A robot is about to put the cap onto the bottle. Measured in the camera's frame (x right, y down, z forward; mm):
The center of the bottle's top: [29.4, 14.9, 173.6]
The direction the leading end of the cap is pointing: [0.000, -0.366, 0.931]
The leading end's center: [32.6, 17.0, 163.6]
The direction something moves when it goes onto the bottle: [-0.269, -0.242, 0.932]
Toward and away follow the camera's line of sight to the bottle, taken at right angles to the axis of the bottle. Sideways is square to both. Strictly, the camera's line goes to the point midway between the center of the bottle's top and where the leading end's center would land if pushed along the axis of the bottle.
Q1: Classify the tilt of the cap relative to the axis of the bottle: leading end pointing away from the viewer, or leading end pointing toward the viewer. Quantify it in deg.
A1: 7.9° away

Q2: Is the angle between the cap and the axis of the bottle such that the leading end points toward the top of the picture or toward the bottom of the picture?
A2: Up

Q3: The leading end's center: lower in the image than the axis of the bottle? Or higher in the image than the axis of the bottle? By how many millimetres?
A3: 0.6 mm higher
